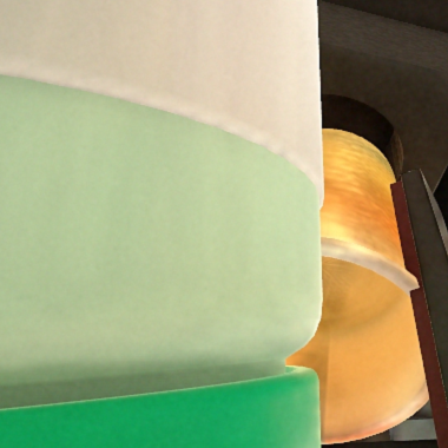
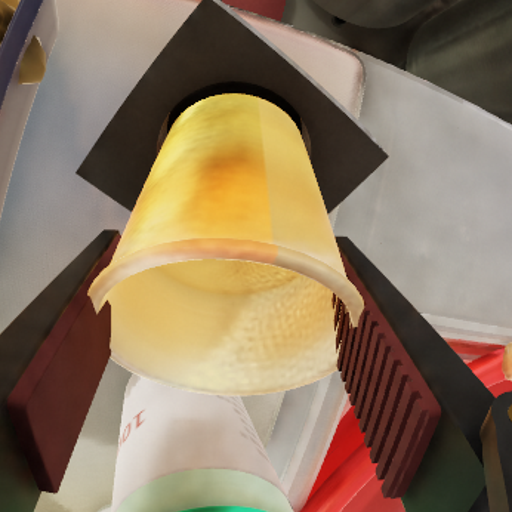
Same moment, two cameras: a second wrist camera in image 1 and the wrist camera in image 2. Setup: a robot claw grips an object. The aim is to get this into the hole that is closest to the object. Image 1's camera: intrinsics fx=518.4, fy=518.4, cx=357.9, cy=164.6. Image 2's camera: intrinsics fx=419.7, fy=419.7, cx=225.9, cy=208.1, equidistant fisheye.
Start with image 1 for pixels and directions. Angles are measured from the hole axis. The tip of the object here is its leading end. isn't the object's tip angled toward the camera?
no
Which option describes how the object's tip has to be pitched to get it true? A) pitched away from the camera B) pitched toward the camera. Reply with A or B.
B
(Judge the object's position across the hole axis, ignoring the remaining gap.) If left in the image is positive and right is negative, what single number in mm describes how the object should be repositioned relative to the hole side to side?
+1.8 mm
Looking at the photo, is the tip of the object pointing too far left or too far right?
It's pointing too far right.
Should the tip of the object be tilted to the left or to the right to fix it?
The tip should be tilted to the left.
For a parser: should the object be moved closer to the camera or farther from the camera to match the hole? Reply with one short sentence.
It should be moved closer to the camera.
